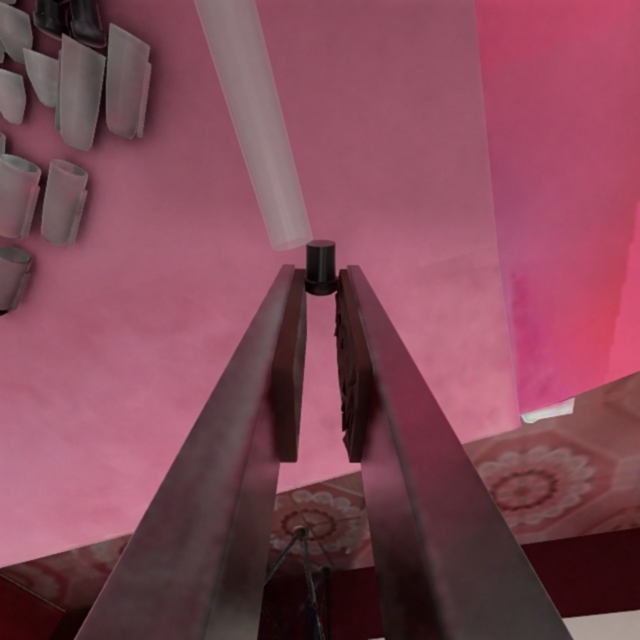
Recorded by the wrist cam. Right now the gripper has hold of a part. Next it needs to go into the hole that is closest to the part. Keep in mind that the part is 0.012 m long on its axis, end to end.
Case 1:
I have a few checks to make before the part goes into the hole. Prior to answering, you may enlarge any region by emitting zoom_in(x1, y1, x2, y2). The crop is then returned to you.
zoom_in(240, 190, 370, 320)
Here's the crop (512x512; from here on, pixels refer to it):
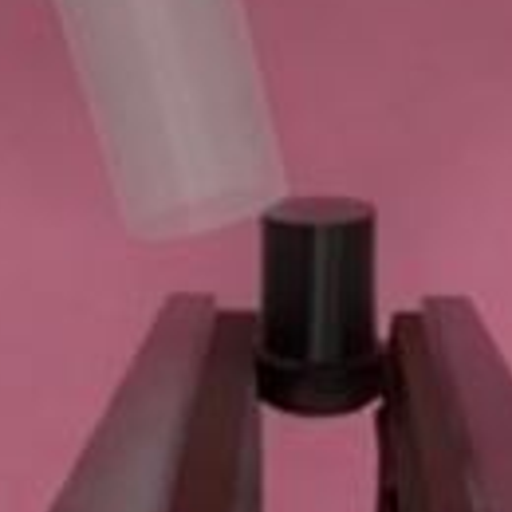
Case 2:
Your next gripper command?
Tilt the part's tail end 12.8 degrees right, pivoting on its leading end. Move the part 6.3 mm left. Then guide it straight in.
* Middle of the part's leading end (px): (317, 208)
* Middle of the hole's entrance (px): (208, 211)
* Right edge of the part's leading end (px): (377, 207)
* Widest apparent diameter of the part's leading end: 120 px
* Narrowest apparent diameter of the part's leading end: 28 px
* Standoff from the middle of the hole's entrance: 1.5 mm
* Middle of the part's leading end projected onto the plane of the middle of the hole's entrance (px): (312, 184)
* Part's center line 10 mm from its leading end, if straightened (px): (354, 364)
